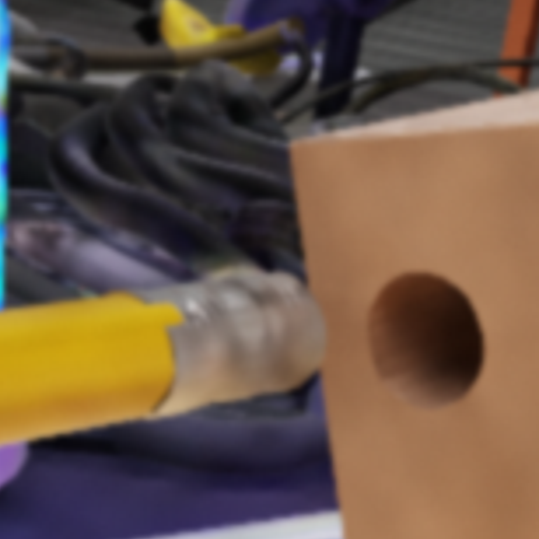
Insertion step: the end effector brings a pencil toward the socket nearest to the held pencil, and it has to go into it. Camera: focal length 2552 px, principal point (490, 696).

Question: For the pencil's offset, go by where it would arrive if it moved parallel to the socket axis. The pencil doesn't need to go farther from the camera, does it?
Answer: No, it doesn't.
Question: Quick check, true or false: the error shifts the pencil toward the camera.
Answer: False
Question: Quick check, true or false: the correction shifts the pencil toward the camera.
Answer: True
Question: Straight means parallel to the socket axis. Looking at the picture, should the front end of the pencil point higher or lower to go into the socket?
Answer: higher
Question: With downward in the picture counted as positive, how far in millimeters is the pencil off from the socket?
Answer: -3.5 mm
